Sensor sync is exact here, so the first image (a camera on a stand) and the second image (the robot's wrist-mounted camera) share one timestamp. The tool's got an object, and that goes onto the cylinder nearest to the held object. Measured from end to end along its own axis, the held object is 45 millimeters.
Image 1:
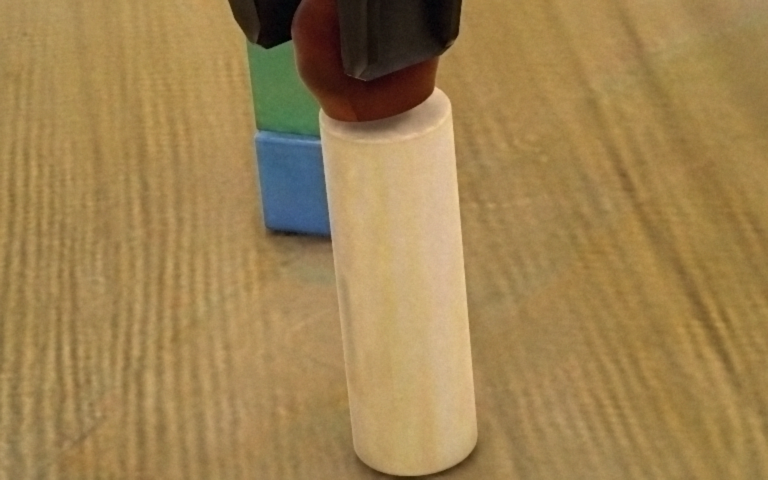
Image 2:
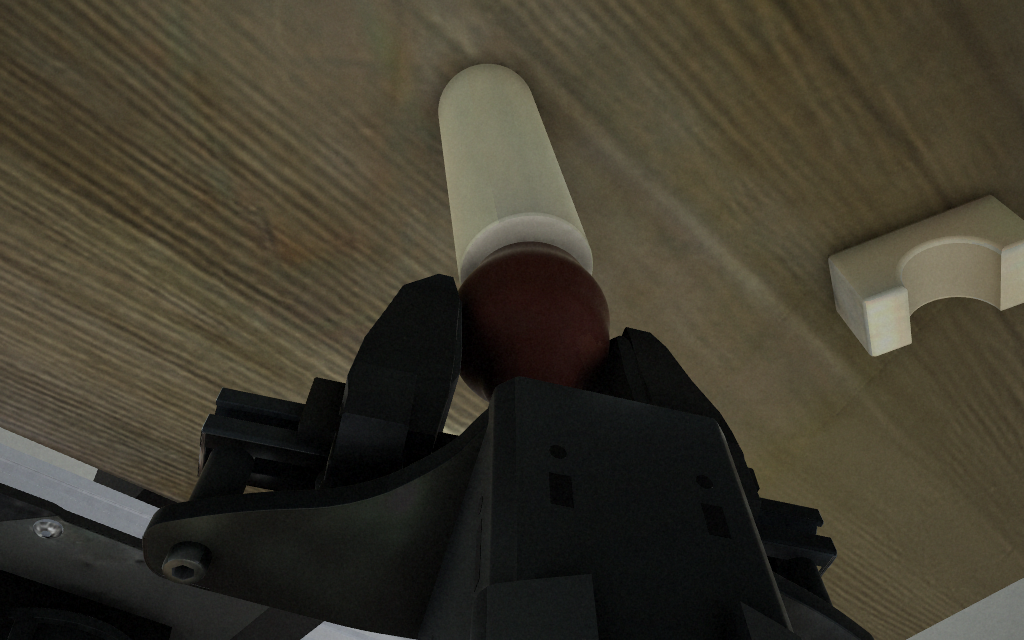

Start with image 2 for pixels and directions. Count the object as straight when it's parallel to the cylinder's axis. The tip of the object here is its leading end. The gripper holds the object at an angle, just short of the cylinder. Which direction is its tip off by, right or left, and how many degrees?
Right, 8 degrees
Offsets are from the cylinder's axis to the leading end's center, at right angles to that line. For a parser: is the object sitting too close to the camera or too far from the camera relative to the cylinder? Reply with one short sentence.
It is too far from the camera.
